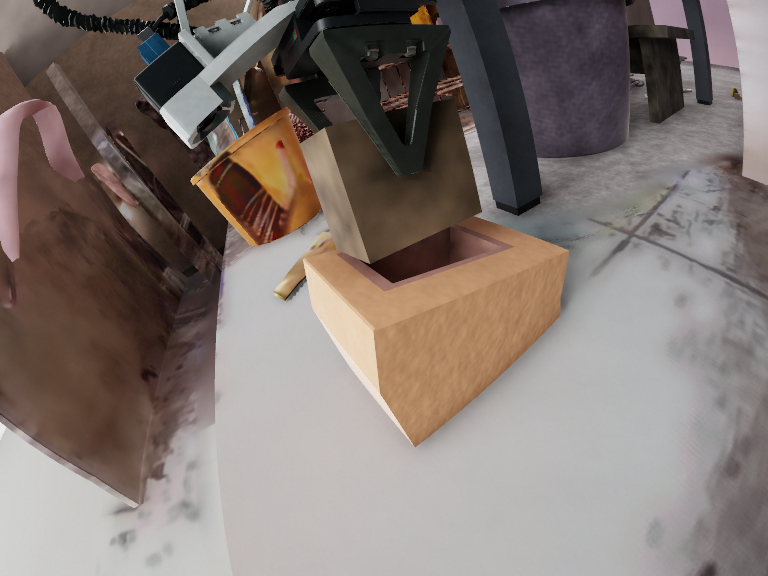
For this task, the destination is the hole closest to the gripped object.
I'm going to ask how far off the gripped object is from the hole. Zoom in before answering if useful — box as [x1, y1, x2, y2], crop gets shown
[220, 130, 490, 400]
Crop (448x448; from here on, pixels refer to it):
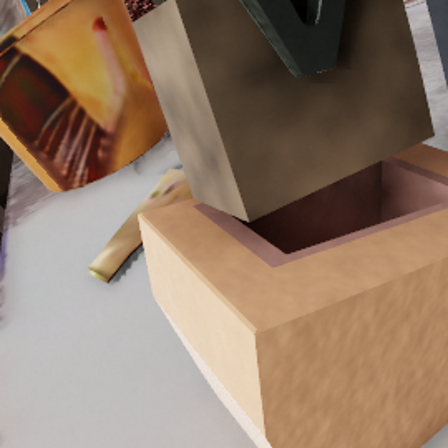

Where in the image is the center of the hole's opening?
[343, 198]

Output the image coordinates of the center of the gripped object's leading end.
[312, 166]

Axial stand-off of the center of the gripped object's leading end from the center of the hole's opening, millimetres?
10.5 mm

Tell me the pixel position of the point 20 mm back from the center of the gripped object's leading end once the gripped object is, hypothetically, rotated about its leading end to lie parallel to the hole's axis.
[310, 114]

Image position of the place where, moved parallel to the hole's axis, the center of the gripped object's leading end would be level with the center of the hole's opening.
[313, 192]

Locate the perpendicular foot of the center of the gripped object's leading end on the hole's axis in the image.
[343, 171]

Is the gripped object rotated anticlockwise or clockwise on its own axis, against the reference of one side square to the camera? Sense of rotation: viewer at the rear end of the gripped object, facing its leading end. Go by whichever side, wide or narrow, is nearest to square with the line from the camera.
anticlockwise

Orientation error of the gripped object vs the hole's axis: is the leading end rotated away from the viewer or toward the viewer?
toward

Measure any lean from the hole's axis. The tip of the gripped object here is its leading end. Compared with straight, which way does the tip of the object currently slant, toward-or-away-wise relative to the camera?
Toward the camera

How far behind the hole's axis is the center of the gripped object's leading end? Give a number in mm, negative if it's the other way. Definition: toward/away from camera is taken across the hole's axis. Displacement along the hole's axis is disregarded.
+6.2

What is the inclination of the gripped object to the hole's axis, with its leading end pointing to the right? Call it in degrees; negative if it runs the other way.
+13

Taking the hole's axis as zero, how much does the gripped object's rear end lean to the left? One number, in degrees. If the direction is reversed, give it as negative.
+13
